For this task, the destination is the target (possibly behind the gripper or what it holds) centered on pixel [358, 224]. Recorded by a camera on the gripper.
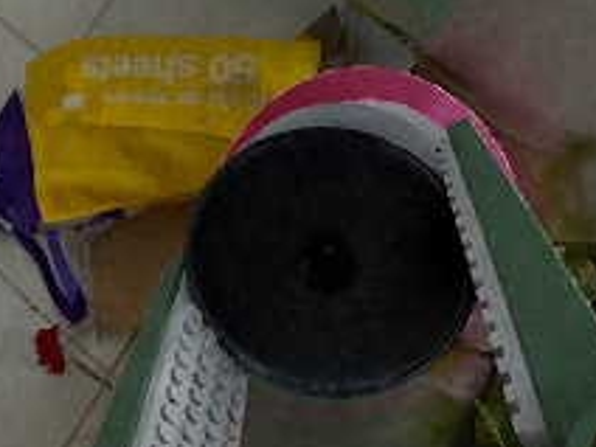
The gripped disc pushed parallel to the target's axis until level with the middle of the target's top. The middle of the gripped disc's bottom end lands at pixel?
(361, 225)

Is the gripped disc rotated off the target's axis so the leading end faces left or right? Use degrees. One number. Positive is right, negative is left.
-2

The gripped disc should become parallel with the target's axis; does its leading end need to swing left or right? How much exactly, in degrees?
right, 2°

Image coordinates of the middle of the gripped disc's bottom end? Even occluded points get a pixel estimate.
(342, 227)

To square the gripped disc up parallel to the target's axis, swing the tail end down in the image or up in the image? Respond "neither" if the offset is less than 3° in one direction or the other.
up

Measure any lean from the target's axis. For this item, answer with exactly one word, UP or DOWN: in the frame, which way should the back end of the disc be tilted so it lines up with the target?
UP

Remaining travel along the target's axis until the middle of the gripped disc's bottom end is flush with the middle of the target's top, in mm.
Hard to tell when looking along the axis: about 28 to 46 mm. A side view would settle it.

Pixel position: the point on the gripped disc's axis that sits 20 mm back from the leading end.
(329, 267)

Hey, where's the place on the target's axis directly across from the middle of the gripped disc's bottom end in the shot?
(337, 226)

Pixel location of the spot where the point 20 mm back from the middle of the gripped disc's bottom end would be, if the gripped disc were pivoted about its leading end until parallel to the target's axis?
(324, 230)

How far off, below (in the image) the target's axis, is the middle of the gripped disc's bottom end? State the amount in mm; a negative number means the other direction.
0

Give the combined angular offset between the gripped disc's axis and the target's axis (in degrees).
19°
